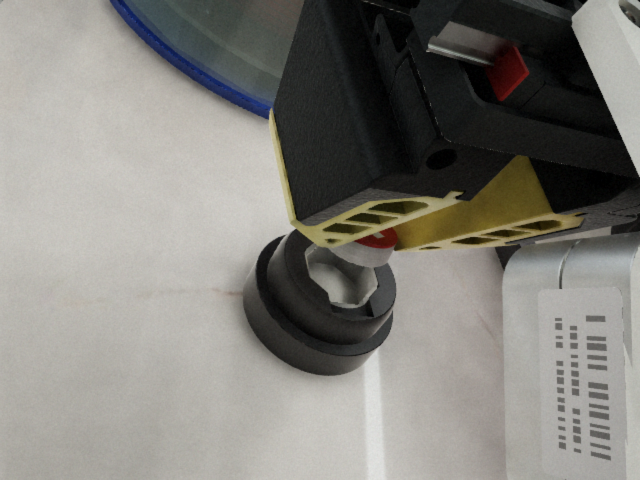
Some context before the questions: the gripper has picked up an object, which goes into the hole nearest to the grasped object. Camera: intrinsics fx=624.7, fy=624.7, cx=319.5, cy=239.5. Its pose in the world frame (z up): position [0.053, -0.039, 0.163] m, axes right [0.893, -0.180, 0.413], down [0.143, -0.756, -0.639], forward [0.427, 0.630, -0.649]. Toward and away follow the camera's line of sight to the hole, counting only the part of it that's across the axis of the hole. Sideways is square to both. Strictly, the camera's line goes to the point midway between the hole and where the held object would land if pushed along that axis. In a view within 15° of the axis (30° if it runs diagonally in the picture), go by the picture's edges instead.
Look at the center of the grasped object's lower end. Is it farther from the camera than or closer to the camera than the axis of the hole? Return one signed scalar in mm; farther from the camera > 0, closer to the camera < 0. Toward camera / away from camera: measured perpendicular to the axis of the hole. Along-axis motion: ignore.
-4.6
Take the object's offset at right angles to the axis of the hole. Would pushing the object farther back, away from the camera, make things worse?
No
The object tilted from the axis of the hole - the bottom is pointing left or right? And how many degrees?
11° right
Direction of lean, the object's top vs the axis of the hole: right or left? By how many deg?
11° left
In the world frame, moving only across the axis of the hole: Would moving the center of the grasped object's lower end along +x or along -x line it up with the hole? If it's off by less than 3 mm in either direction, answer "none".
+x
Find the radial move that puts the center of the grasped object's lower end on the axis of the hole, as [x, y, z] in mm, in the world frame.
[4.3, 2.5, 0.0]
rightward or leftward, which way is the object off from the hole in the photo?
leftward
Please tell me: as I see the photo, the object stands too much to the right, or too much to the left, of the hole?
Too much to the left
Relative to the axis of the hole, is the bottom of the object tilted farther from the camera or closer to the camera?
Closer
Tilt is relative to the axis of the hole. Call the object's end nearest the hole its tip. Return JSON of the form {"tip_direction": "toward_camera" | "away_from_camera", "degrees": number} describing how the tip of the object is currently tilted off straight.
{"tip_direction": "toward_camera", "degrees": 12}
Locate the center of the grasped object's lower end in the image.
[355, 246]
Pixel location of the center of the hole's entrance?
[343, 272]
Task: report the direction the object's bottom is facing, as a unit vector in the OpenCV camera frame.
[-0.33, 0.83, 0.46]
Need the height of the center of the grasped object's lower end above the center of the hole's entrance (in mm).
15.7
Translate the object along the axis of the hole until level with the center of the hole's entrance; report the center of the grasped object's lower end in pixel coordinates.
[333, 277]
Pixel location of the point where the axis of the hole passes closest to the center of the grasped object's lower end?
[365, 242]
